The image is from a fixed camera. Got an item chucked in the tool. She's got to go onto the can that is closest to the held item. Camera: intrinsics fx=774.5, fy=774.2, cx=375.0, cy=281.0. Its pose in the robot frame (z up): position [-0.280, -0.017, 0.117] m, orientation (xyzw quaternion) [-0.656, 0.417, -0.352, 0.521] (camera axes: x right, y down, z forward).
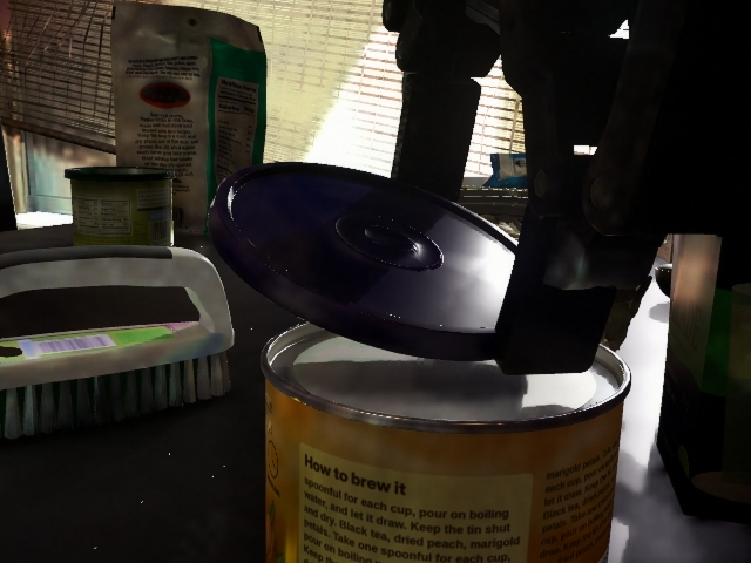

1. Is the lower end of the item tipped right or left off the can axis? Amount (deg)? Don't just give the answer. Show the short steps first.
Lower end at [381, 257]
10 mm back along its center line: [393, 223]
If it were straight, that would be at [383, 219]
The difference has a component of 11.2 px right
At about 3.96 px/mm, that's 11.2 / 3.96 = 2.8 mm
Its rear end leans asin(2.8 / 10) = 16° that way, so its lower end points left
=> 16 degrees left
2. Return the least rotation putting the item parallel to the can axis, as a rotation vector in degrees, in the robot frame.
[-20, 7, 0]
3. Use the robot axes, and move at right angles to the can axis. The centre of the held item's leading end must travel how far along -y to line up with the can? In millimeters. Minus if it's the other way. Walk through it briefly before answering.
Move right ≈ 16.0 mm, along [0.35, -0.94, 0.00]
Move farther from the camera ≈ -16.8 mm, along [0.94, 0.35, 0.00]
y: 16.0 × -0.94 + -16.8 × 0.35 = -20.9 mm
=> +20.9
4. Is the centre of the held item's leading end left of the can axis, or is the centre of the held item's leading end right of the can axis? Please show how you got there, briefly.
Lower end at [381, 257], can at [443, 352]
Gap along the axis ≈ 19.4 mm
Pushed straight on, it lands at [379, 331]
Its miss has a component of 63.9 px left
Scale that way ≈ 3.99 px/mm
Offset = 63.9 / 3.99 = 16.0 mm
=> Left
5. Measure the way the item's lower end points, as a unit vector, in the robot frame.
[0.12, 0.35, -0.93]
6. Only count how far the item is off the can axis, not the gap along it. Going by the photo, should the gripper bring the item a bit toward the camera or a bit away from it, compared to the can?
A bit toward the camera, 16.8 mm.
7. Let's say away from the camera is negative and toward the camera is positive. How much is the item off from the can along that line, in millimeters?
-16.8 mm
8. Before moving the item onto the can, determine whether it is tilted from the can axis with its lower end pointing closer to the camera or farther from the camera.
Farther
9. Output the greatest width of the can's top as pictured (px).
372
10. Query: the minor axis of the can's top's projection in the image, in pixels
112
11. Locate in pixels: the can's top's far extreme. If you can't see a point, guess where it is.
[438, 308]
